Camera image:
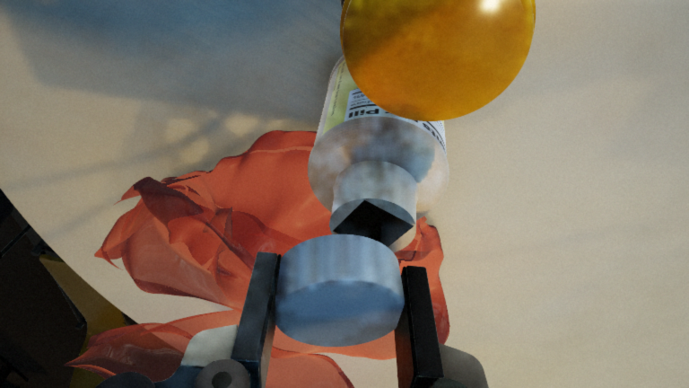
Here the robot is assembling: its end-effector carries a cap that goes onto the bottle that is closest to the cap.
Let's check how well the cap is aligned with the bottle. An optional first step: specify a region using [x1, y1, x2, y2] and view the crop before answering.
[140, 90, 420, 370]
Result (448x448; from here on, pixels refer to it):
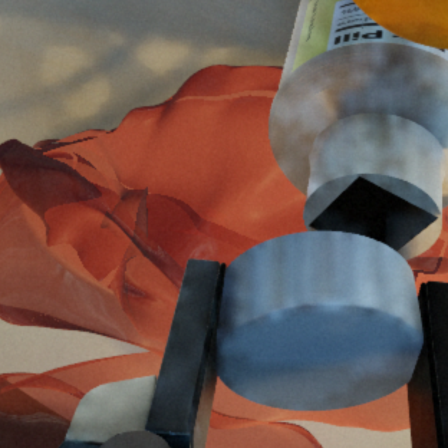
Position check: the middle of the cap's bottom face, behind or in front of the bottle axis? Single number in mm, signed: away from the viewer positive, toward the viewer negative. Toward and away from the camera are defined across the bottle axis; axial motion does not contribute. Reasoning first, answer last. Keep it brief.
Leading end at [316, 293], bottle at [372, 221]
Gap along the axis ≈ 21.7 mm
Pushed straight on, it lands at [328, 212]
Its miss has a component of 4.4 px toward the viewer
Scale that way ≈ 2.91 px/mm
Offset = 4.4 / 2.91 = 1.5 mm
Answer: -1.5
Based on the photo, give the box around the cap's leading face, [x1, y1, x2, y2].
[218, 231, 414, 344]
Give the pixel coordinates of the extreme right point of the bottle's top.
[441, 230]
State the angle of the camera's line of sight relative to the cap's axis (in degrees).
56°
